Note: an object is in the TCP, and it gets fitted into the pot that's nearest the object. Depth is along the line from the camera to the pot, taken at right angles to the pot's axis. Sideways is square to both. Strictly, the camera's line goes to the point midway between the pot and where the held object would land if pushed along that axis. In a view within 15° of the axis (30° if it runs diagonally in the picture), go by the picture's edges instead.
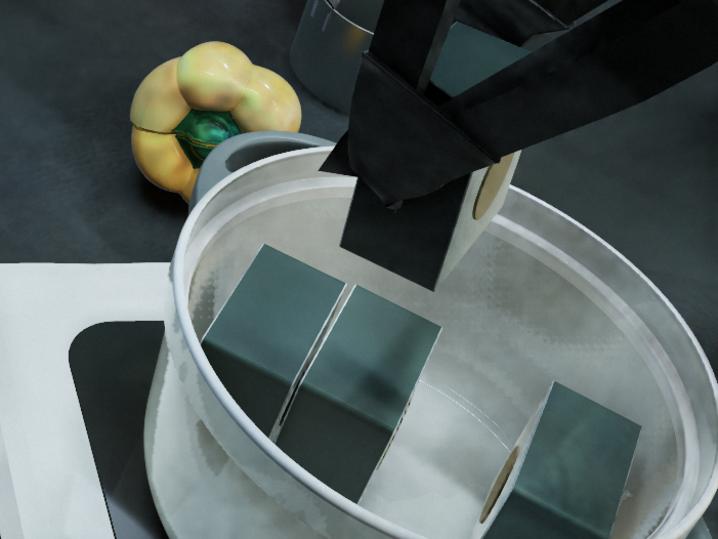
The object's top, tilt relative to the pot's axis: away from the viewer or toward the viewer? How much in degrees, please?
Away, 1 degree

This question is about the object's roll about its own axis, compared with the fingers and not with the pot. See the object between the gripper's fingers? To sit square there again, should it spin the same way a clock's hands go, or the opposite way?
It should spin the opposite way to a clock's hands, by 4°.

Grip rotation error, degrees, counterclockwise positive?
-4°

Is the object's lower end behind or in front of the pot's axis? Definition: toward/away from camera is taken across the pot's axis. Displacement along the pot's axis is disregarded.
Behind

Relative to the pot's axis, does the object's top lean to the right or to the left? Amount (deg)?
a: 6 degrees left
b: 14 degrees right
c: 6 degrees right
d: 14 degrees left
a

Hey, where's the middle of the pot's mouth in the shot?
(451, 329)

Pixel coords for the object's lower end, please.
(423, 227)

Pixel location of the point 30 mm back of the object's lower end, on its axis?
(461, 100)

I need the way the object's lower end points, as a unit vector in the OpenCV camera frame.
[-0.16, 0.82, 0.55]

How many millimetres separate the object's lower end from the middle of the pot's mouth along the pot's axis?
18.8 mm

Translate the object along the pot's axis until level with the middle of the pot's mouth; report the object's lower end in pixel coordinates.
(392, 294)

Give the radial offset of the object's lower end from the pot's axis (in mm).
13.8 mm
